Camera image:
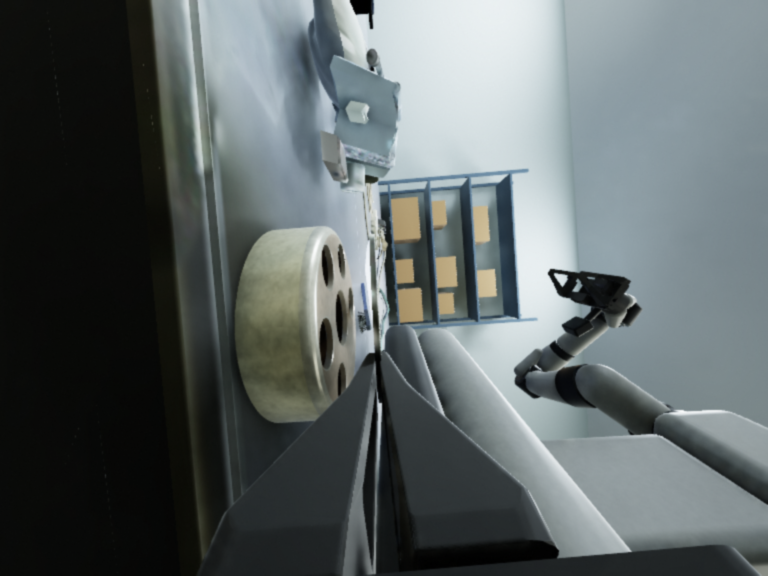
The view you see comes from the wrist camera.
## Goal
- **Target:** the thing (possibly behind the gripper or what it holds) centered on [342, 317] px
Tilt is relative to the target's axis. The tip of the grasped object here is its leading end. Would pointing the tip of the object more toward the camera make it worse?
Yes
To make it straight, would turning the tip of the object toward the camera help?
No
